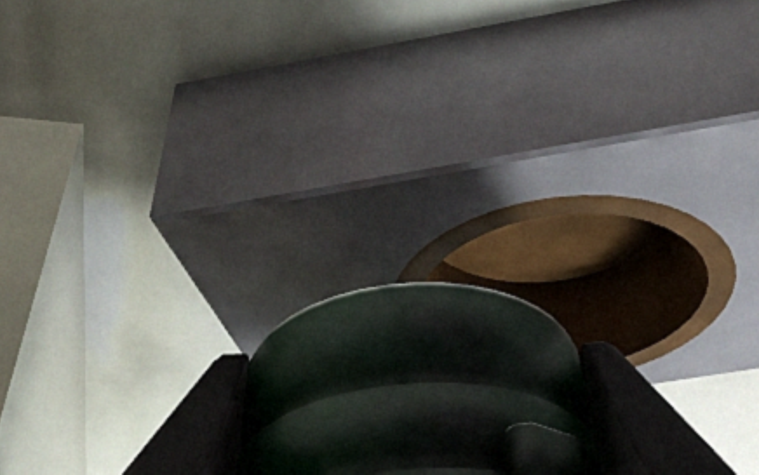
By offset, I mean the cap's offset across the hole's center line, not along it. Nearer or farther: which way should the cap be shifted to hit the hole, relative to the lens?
Farther
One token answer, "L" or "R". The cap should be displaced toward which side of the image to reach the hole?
R
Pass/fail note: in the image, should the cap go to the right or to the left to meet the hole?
To the right
